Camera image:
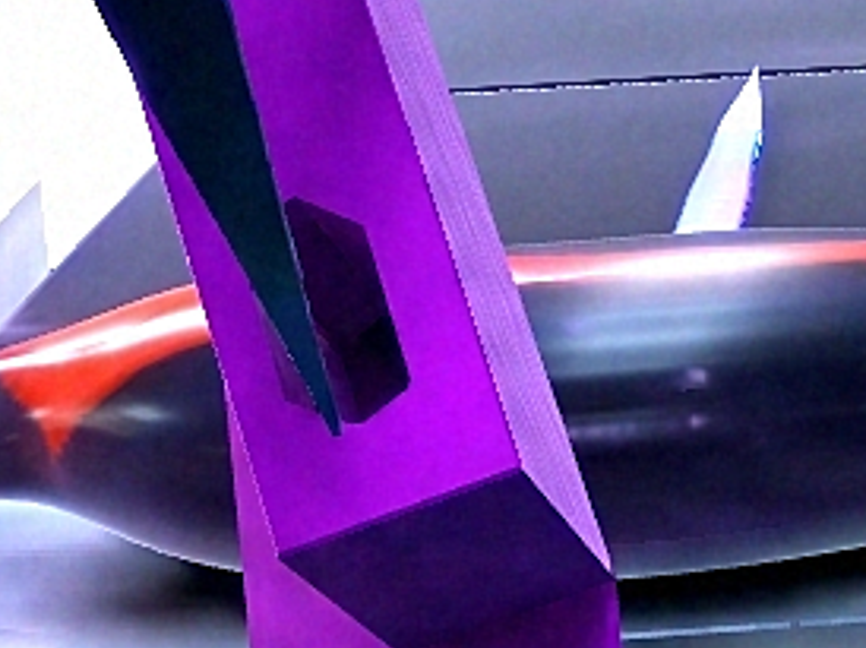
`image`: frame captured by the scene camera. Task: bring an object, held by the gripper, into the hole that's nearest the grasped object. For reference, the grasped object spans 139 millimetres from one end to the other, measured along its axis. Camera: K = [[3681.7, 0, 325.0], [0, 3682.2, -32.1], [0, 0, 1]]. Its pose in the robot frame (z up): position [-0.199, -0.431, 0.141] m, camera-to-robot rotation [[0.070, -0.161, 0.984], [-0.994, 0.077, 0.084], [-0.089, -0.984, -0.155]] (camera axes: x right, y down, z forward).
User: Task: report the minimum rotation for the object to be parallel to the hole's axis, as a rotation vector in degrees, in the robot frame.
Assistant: [-2, -15, -1]
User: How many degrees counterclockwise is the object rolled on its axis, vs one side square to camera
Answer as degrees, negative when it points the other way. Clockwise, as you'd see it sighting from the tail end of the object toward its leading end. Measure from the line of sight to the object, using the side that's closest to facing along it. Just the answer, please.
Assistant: -6
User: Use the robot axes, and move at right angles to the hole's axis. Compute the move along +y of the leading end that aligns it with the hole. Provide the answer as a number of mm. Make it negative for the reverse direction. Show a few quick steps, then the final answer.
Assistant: Move right ≈ -1.9 mm, along [-0.13, -0.99, 0.02]
Move down in the image ≈ -6.0 mm, along [-0.49, 0.04, -0.87]
y: -1.9 × -0.99 + -6.0 × 0.04 = 1.6 mm
Answer: 1.6
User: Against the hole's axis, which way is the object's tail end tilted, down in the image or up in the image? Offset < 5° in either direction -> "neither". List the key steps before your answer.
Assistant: Leading end at (317,354)
30 mm back along its center line: (224,130)
If it were straight, that would be at (211,244)
The difference has a component of 117.7 px up in the image
At about 14.78 px/mm, that's 117.7 / 14.78 = 8.0 mm
Its tail end leans asin(8.0 / 30) = 15° that way, so its leading end points down in the image
Answer: Up
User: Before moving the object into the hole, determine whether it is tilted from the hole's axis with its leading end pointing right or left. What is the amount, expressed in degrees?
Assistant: Left, 1°
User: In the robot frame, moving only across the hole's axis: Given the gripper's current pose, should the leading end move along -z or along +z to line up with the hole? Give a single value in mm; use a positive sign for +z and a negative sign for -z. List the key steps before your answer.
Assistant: Move right ≈ -1.9 mm, along [-0.13, -0.99, 0.02]
Move down in the image ≈ -6.0 mm, along [-0.49, 0.04, -0.87]
z: -1.9 × 0.02 + -6.0 × -0.87 = 5.2 mm
Answer: 5.2
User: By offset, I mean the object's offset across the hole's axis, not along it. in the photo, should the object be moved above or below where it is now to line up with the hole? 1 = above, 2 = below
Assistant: 1
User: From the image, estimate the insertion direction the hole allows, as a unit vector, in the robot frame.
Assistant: [0.86, -0.12, -0.49]
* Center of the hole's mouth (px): (323,310)
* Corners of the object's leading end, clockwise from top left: (289,278), (303,274), (346,433), (332,438)
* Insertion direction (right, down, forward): [0.23, 0.33, 0.92]
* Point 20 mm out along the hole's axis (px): (259,239)
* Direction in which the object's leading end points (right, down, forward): [0.20, 0.57, 0.80]
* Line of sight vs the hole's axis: 20°
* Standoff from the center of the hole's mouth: 10.1 mm
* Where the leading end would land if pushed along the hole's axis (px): (348,387)
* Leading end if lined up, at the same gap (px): (292,275)
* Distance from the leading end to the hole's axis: 6.3 mm
